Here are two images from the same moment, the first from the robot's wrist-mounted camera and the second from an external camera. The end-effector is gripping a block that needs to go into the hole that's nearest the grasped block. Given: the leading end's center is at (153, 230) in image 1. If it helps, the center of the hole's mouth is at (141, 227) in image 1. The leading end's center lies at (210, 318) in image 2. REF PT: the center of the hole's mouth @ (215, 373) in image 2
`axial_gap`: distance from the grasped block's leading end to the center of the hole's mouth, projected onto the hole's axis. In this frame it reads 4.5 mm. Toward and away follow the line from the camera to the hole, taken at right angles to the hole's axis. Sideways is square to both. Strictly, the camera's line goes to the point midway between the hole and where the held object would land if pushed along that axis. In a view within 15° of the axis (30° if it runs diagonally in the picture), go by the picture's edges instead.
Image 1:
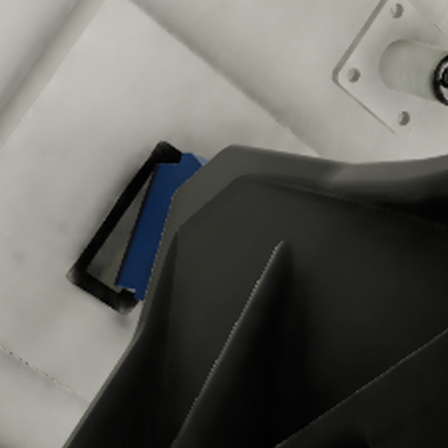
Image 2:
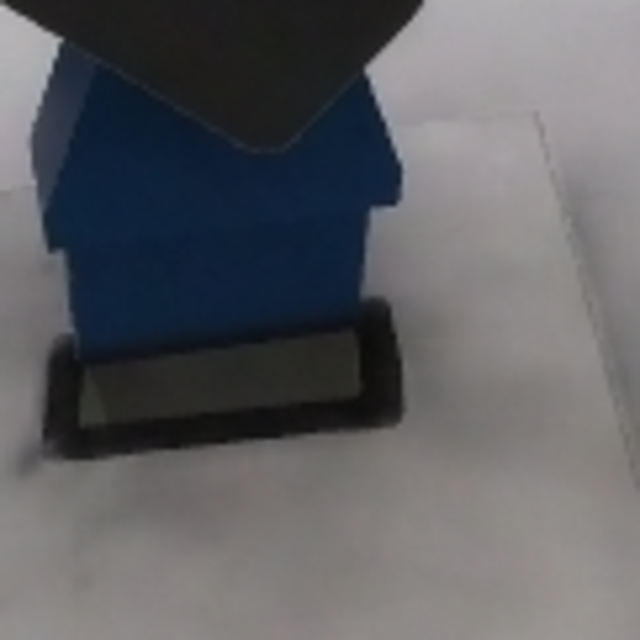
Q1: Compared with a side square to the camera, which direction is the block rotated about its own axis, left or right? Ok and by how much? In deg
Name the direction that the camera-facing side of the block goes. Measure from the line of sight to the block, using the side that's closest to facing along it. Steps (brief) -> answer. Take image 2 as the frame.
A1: Across its leading end, its midline runs from (74, 337) to (345, 300)
Square to the camera, that would run from (74, 321) to (349, 316)
So it's rolled about 11° right
So: 11° right
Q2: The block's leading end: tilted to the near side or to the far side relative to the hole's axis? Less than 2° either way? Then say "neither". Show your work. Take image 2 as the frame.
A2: If it were straight, the block would be seen about 47° from end-on
It's seen about 52° from end-on
Its rear end leans 52 - 47 = 5° to the far side, so its leading end points to the near side
So: near side
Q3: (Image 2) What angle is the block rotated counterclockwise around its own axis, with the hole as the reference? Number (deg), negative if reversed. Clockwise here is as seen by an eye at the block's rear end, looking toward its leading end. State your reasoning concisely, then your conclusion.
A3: Across its leading end, its midline runs from (74, 337) to (345, 300)
Matched to the hole, that would run from (74, 319) to (350, 318)
So it's rolled about 12° counterclockwise
So: 12
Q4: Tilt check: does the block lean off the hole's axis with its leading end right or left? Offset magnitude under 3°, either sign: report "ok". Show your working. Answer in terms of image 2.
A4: Leading end at (210, 318)
10 mm back along its center line: (209, 187)
If it were straight, that would be at (182, 199)
The difference has a component of 28.8 px right
At about 16.87 px/mm, that's 28.8 / 16.87 = 1.7 mm
Its rear end leans asin(1.7 / 10) = 10° that way, so its leading end points left
So: left
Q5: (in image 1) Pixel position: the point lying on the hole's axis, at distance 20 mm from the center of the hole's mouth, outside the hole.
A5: (205, 264)
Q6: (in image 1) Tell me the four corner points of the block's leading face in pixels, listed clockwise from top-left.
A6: (155, 162), (192, 178), (151, 298), (113, 284)
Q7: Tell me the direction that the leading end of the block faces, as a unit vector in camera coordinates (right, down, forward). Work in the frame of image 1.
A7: [-0.44, -0.01, 0.90]
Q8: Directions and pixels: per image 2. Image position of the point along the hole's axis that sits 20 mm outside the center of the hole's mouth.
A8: (156, 130)
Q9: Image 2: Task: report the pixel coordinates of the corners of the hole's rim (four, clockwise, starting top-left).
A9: (82, 351), (354, 318), (361, 397), (74, 428)
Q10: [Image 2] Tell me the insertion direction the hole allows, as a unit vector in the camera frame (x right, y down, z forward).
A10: [0.24, 0.64, 0.73]
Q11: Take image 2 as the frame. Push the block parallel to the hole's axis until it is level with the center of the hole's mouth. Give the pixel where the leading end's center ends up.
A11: (221, 366)
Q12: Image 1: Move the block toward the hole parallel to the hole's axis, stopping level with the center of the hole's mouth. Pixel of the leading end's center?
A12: (140, 223)
